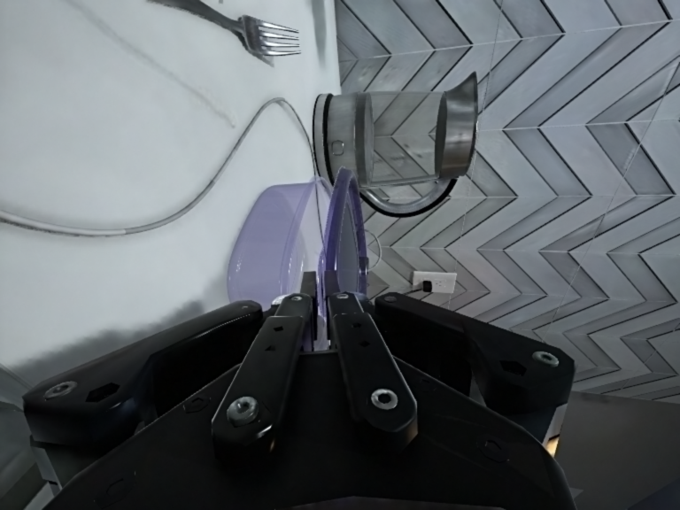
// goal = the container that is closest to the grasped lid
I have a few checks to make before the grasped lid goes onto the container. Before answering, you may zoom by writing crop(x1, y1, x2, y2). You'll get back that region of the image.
crop(70, 40, 450, 420)
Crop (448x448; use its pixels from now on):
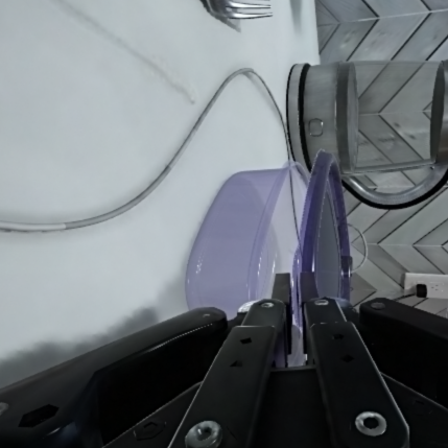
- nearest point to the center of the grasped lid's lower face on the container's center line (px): (330, 271)
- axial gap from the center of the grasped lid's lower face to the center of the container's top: 28 mm
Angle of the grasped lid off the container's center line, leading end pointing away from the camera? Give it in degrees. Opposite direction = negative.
-1
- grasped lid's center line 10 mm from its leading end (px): (339, 271)
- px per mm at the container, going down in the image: 1.1
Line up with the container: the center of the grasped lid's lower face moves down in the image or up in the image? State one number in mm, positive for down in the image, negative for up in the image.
0
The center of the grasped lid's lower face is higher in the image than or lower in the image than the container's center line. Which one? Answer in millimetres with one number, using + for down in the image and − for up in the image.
0
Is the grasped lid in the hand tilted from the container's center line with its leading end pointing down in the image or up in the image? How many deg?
down, 3°
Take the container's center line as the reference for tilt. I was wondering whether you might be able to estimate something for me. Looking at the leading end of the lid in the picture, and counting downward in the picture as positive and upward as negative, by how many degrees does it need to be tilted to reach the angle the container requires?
-3°
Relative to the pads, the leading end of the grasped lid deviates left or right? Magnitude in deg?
left, 74°
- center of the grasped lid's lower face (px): (327, 271)
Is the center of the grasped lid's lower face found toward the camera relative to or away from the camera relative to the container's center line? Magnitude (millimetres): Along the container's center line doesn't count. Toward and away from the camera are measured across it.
Hard to tell from this view: probably between 24 mm toward and 9 mm toward. I'd look again from closer, or from another side.
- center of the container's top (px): (299, 270)
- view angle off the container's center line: 74°
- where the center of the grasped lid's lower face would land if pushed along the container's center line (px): (294, 270)
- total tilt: 3°
